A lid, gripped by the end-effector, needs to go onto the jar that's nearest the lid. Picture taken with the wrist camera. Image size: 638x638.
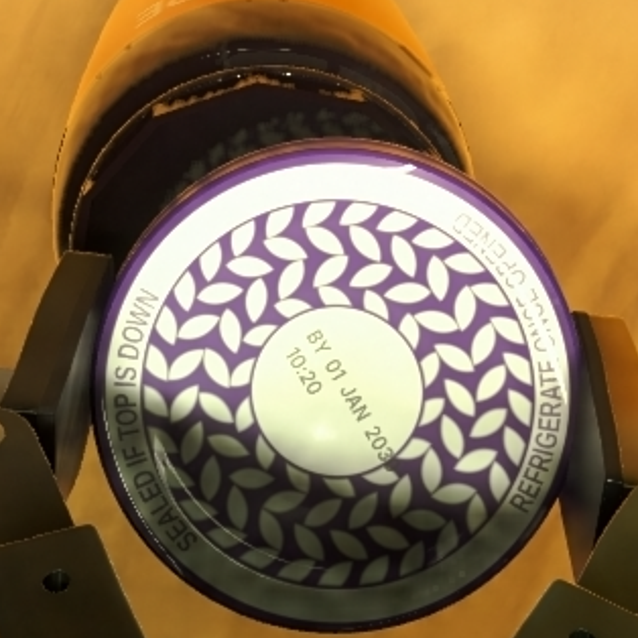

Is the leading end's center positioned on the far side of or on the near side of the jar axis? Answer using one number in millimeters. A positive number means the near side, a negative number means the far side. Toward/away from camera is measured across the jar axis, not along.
-9

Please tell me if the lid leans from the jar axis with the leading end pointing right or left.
right

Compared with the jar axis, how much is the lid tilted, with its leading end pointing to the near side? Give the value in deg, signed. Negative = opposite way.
-13

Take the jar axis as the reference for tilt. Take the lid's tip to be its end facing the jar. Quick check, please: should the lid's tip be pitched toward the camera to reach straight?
Yes
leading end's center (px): (336,376)
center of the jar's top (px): (271,279)
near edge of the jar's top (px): (245,84)
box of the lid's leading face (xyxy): [96, 137, 576, 610]
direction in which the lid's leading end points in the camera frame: [-0.01, -0.07, 1.00]

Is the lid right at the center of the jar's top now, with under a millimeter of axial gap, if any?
no
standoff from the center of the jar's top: 16 mm
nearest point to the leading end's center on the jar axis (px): (275,323)
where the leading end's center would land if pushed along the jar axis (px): (328,329)
